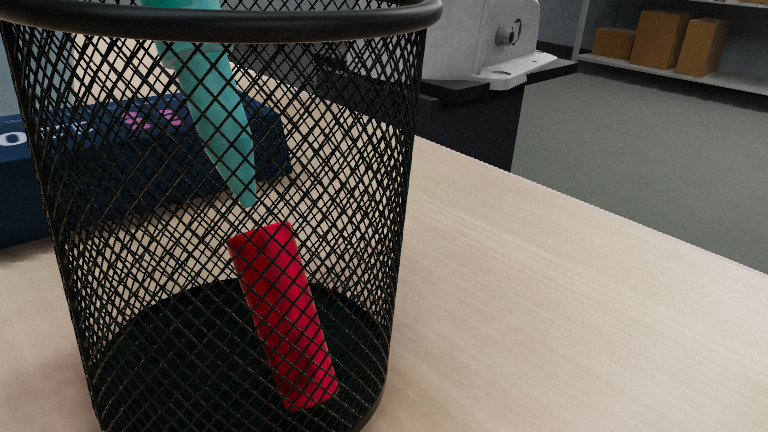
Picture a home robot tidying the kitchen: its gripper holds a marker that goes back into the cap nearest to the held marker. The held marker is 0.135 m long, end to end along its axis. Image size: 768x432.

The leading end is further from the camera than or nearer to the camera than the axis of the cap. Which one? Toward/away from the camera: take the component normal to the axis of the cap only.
Nearer
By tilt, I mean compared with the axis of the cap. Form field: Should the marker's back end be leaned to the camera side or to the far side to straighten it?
The back end should be leaned 9° to the far side.
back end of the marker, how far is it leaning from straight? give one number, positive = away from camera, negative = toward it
-9°
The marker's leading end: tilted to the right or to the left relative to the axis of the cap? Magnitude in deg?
1° right
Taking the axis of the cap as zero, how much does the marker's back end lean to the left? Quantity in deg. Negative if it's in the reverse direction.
+1
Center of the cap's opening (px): (257, 231)
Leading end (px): (250, 206)
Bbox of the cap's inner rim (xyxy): [230, 222, 284, 240]
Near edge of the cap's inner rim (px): (256, 228)
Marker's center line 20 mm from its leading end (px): (221, 123)
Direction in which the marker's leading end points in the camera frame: [0.30, 0.95, 0.11]
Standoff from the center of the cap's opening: 0.48 cm
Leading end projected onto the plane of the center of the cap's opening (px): (257, 226)
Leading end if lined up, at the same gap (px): (251, 212)
